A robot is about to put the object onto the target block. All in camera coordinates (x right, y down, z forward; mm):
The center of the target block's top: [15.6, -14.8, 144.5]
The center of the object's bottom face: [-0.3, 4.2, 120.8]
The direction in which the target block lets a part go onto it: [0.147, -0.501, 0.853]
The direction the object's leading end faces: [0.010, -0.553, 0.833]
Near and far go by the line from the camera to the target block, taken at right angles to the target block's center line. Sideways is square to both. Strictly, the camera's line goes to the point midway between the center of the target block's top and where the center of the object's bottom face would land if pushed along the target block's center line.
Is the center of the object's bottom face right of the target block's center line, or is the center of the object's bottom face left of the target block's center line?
left
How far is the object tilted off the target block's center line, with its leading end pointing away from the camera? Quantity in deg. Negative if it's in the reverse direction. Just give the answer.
-2
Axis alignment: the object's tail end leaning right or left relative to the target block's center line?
right
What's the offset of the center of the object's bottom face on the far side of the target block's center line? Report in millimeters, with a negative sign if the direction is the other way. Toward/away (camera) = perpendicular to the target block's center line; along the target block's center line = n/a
6.1
